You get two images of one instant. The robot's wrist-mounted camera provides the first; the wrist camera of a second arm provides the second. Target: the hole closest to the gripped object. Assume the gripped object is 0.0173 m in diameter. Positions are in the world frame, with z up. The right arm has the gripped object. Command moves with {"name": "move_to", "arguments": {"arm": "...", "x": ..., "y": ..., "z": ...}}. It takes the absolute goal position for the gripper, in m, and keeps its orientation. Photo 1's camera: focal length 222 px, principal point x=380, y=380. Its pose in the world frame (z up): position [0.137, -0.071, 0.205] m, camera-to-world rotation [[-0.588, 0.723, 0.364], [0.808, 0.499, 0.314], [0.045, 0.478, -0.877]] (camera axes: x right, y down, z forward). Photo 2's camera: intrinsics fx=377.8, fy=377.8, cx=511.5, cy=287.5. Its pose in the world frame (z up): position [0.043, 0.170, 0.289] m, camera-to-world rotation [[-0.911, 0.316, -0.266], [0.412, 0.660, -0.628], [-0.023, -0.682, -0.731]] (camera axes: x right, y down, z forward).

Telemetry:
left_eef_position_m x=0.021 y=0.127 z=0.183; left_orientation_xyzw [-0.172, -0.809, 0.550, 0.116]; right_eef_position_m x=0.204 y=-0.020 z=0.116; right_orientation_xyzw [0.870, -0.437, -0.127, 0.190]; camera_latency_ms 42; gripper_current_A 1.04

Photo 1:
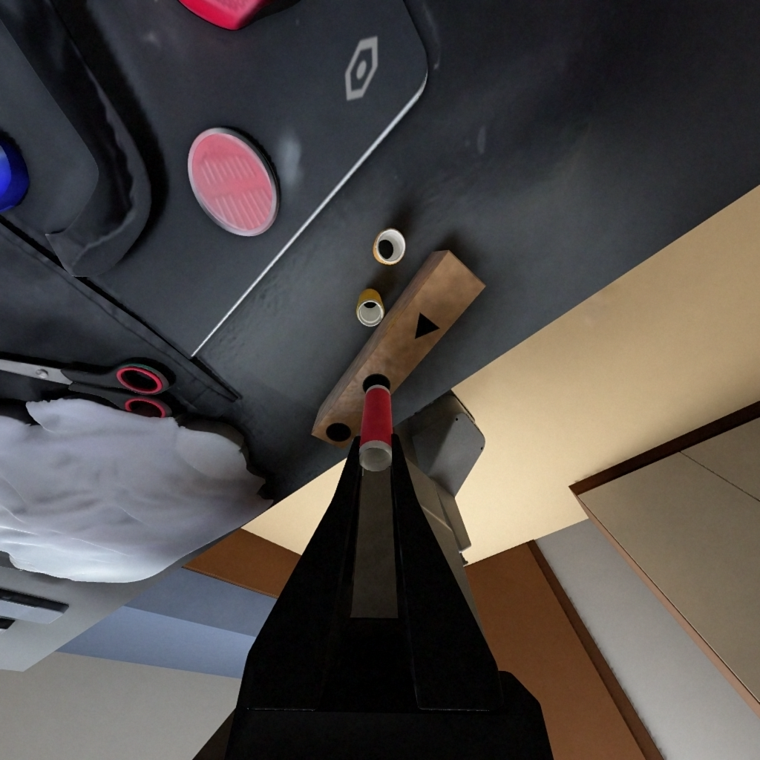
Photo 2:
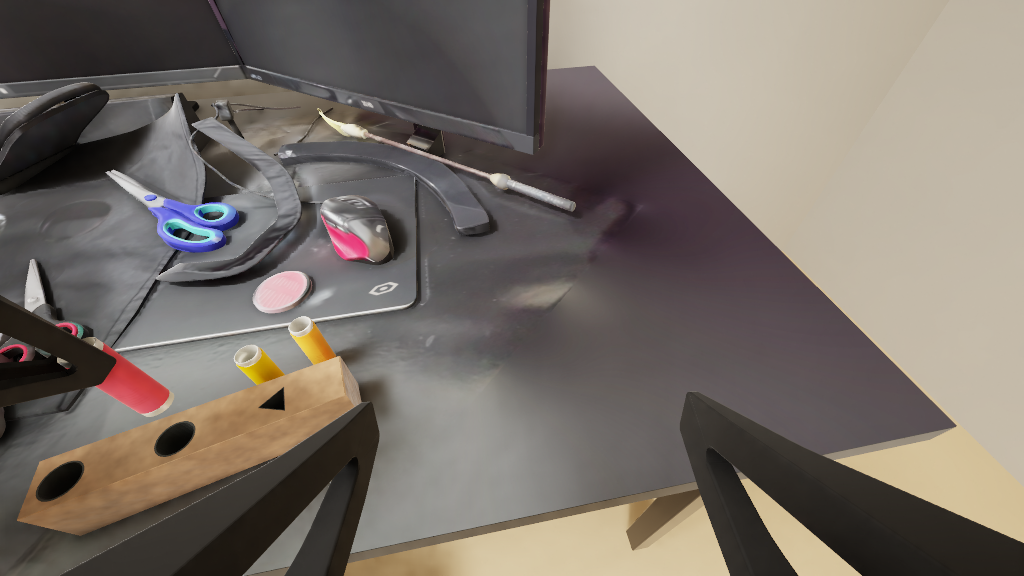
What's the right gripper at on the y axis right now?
-0.020 m
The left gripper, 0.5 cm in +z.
{"name": "move_to", "arguments": {"arm": "left", "x": 0.021, "y": 0.127, "z": 0.188}}
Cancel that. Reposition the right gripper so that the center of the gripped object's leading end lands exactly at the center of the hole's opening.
{"name": "move_to", "arguments": {"arm": "right", "x": 0.213, "y": -0.014, "z": 0.086}}
